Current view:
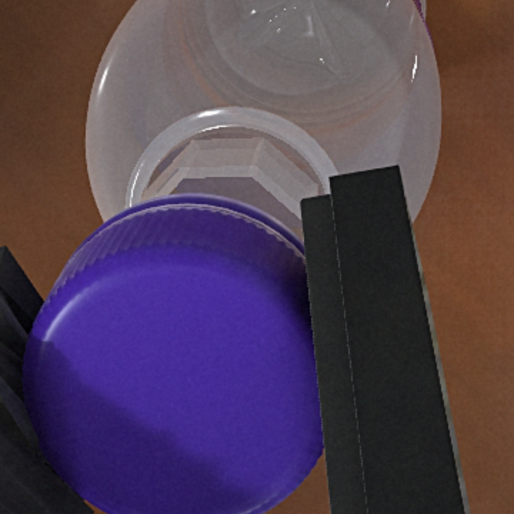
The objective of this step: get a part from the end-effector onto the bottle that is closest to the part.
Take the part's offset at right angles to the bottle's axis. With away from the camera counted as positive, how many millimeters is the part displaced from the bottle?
-2.3 mm
